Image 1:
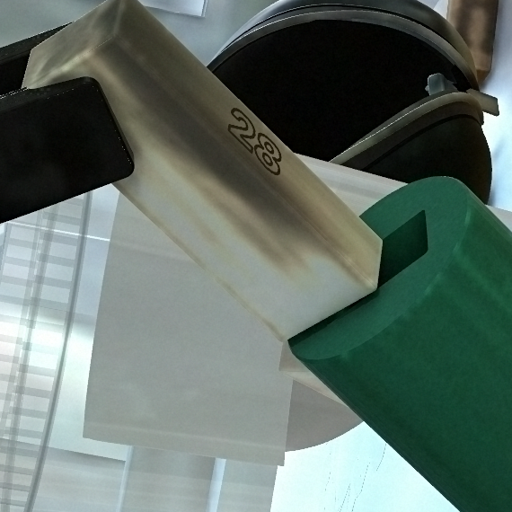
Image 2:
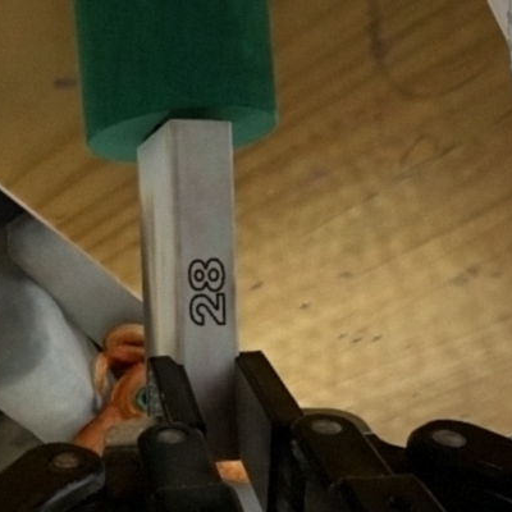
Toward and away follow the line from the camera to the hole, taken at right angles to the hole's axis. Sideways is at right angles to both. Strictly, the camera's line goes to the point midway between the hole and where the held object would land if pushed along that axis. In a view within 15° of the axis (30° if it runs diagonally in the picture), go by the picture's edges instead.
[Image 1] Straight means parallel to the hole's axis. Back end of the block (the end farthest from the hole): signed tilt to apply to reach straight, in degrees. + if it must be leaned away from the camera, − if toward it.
3°

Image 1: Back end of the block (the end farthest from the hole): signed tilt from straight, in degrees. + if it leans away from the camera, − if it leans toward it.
-3°

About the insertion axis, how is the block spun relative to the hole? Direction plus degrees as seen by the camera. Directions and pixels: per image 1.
CW 11°

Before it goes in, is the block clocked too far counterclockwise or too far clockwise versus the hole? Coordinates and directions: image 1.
clockwise

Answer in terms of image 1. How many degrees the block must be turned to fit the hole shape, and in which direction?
11° counterclockwise

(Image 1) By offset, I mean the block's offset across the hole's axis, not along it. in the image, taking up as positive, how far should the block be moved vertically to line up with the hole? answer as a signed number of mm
+9.4 mm

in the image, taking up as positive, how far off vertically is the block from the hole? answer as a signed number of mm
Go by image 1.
-9.4 mm

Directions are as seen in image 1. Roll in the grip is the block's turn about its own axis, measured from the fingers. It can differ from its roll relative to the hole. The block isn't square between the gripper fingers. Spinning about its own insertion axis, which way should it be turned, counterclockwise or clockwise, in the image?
counterclockwise

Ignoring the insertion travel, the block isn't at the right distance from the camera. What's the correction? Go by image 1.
Bring it closer to the camera.

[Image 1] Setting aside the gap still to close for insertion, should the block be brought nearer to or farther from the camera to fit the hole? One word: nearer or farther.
nearer

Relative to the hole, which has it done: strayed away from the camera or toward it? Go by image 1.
away
